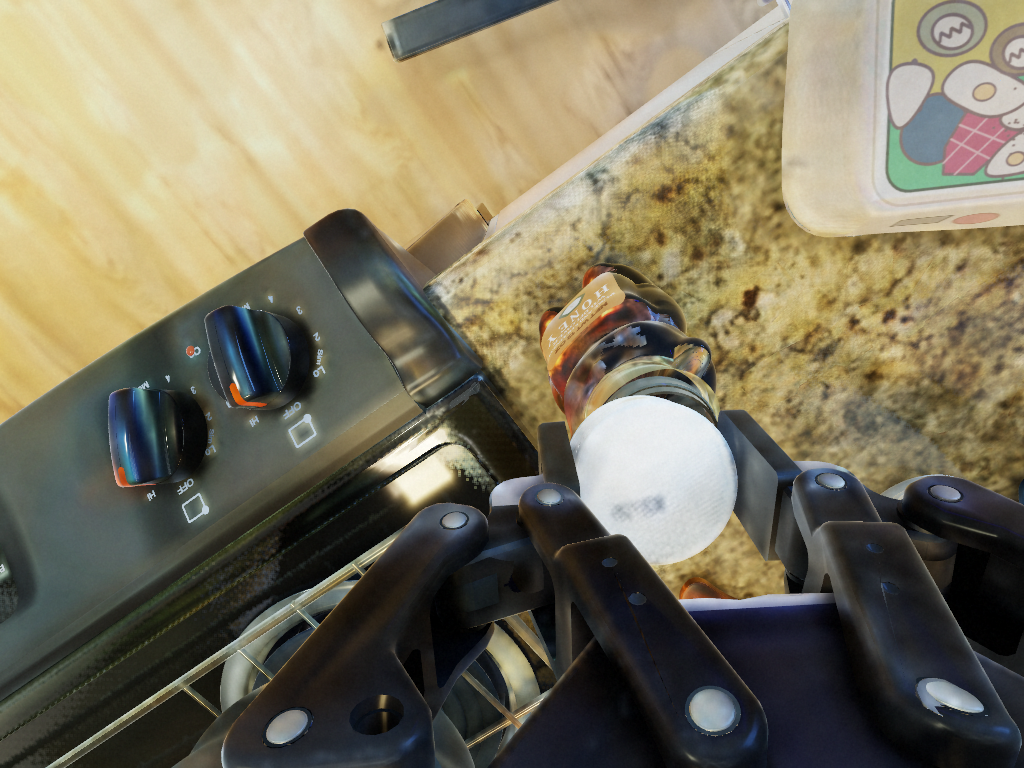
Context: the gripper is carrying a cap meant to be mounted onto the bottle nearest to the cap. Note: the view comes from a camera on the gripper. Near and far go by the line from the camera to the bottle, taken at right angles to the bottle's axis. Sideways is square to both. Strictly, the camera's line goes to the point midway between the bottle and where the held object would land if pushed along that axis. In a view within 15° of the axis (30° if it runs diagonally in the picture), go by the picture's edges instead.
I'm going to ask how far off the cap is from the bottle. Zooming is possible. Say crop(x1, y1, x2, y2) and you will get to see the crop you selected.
crop(430, 300, 750, 620)
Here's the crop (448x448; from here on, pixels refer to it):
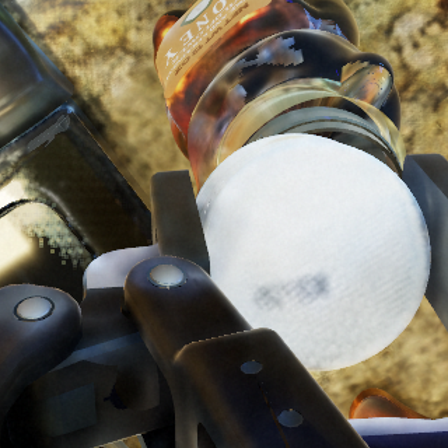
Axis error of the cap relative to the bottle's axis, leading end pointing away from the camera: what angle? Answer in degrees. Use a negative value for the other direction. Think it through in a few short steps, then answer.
Leading end at [294, 240]
10 mm back along its center line: [305, 248]
If it were straight, that would be at [304, 265]
The difference has a component of 14.1 px nearer to the camera
At about 4.88 px/mm, that's 14.1 / 4.88 = 2.9 mm
Its back end leans asin(2.9 / 10) = 17° that way, so its leading end points further from the camera
Final answer: 17
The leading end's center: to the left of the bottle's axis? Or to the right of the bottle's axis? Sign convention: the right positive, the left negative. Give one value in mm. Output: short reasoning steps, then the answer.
Leading end at [294, 240], bottle at [324, 204]
Gap along the axis ≈ 10.0 mm
Pushed straight on, it lands at [285, 217]
Its miss has a component of 41.0 px to the left
Scale that way ≈ 5.02 px/mm
Offset = 41.0 / 5.02 = 8.2 mm
Final answer: -8.2
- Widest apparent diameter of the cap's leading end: 214 px
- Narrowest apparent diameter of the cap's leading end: 211 px
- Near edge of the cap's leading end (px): [246, 144]
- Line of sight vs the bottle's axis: 28°
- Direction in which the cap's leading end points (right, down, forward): [0.00, -0.02, 1.00]
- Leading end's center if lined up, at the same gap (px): [335, 227]
